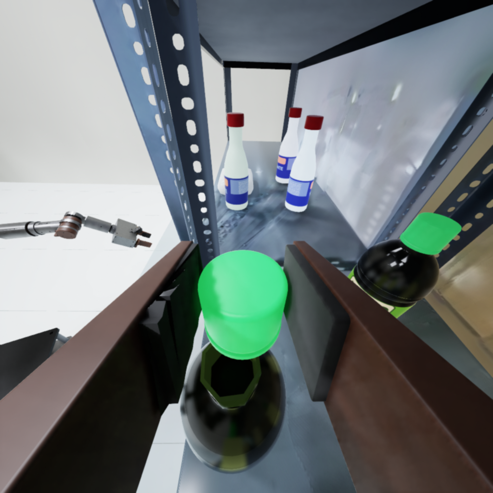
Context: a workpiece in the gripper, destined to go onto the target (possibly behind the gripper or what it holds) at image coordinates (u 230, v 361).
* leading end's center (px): [243, 317]
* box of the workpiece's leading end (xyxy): [205, 287, 280, 360]
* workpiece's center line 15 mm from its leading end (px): [243, 295]
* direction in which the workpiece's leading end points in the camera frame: [-0.01, 0.78, 0.63]
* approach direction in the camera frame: [-0.02, 0.74, 0.67]
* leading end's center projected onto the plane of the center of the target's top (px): [242, 329]
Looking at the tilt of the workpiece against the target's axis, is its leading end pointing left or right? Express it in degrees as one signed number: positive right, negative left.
0
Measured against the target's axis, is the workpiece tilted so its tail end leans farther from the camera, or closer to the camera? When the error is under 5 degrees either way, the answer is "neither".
neither
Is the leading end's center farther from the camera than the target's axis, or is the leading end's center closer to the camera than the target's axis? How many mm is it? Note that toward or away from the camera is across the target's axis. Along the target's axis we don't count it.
12 mm farther
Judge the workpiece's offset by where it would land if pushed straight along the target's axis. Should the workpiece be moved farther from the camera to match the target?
No
